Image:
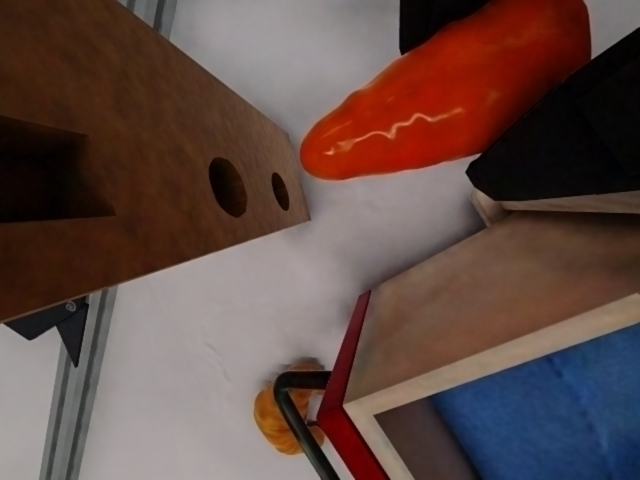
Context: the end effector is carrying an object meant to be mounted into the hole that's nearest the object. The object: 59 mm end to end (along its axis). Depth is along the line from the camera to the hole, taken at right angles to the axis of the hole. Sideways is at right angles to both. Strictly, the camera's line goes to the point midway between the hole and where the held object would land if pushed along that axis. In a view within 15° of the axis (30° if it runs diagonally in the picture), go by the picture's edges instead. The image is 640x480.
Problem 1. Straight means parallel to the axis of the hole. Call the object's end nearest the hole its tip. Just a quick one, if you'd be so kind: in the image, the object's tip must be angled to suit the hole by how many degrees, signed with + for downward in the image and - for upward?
-5°

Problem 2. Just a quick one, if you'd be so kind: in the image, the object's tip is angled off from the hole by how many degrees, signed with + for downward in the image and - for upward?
+5°

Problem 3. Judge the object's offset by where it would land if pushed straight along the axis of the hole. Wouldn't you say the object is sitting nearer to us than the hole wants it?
Yes

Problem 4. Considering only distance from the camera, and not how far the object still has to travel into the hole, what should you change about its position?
Move it farther from the camera

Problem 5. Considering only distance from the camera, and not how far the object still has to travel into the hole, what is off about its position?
It is too close to the camera

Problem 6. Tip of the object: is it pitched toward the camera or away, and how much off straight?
Toward, 8°
